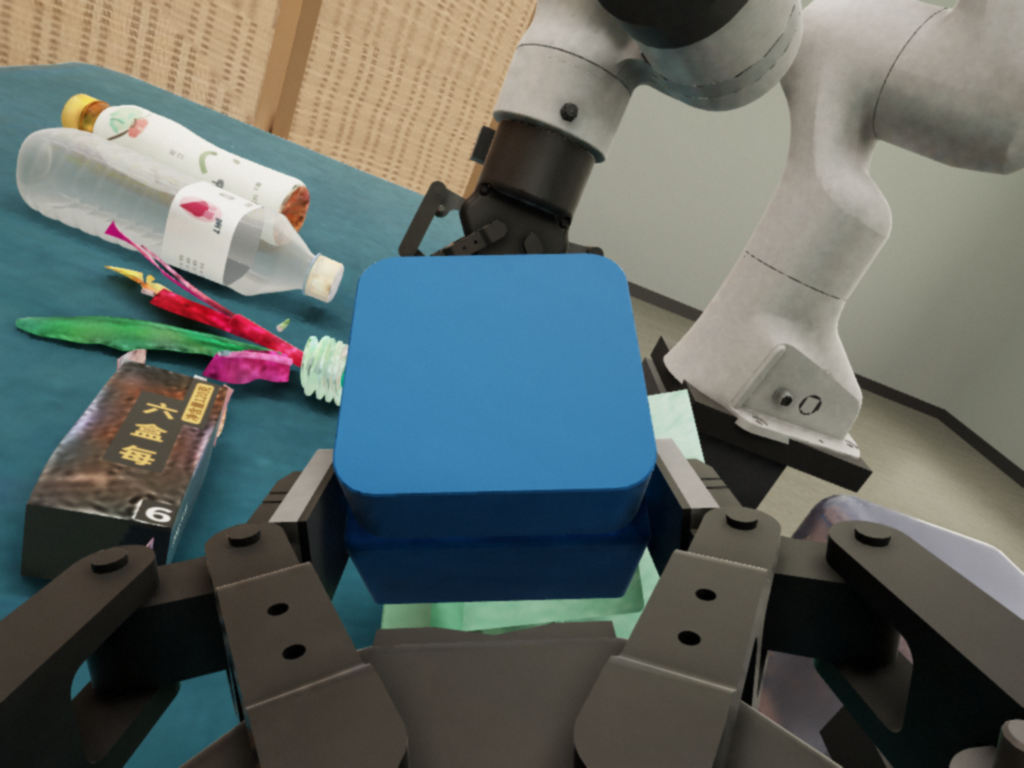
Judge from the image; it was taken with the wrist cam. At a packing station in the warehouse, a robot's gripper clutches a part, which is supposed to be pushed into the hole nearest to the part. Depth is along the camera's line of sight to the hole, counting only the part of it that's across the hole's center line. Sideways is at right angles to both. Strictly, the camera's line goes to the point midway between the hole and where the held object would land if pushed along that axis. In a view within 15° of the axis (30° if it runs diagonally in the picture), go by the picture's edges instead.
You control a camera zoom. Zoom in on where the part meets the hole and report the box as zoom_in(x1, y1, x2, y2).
zoom_in(200, 168, 800, 768)
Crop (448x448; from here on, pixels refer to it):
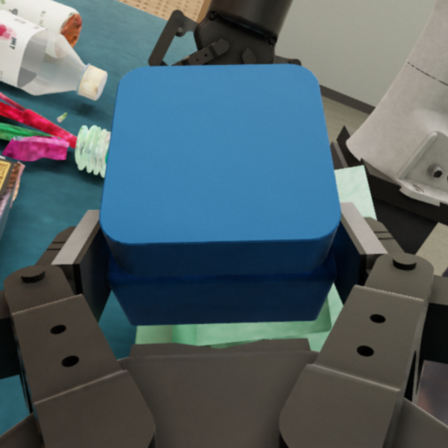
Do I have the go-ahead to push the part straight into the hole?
No. Swing the part's rear end 11° left and 11° away from the camera, pivoting on its leading end. Shift the part 3.6 mm right and 7.7 mm away from the camera. Then guide it straight in.
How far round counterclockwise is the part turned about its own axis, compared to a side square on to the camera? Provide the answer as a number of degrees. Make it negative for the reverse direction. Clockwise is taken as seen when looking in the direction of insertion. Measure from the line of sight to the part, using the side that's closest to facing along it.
-1
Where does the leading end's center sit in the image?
(222, 237)
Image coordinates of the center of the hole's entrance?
(246, 266)
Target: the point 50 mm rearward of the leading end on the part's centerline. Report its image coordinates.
(220, 162)
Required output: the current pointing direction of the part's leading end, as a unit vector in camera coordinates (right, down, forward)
[0.00, 0.57, 0.82]
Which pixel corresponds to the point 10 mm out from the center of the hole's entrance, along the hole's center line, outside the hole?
(241, 255)
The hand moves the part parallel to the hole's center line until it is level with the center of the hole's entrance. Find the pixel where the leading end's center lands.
(246, 283)
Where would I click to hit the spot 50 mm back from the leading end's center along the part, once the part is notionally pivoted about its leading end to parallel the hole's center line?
(178, 153)
